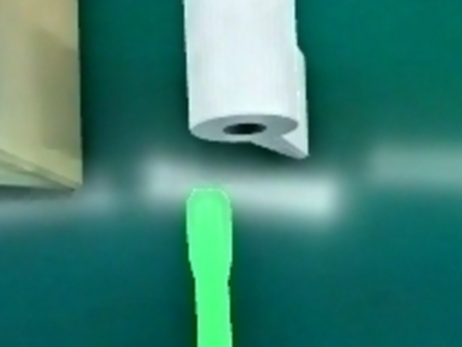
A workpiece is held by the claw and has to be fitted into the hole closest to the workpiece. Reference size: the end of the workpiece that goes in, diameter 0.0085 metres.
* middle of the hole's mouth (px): (244, 129)
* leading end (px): (207, 189)
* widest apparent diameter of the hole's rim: 45 px
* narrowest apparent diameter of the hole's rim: 11 px
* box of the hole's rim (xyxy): [221, 123, 267, 134]
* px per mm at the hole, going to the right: 4.8
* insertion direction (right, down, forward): [-0.05, -1.00, -0.02]
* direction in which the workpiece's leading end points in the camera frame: [-0.04, -0.99, -0.16]
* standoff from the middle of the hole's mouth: 12.7 mm
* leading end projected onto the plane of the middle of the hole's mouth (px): (204, 124)
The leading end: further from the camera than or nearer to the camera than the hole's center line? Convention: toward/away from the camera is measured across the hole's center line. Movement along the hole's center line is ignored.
nearer
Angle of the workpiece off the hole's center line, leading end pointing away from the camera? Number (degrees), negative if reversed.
-7.9
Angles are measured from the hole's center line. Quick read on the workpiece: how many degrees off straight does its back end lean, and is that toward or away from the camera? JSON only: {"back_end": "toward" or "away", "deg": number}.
{"back_end": "away", "deg": 7.9}
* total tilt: 7.9°
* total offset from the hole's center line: 9.7 mm
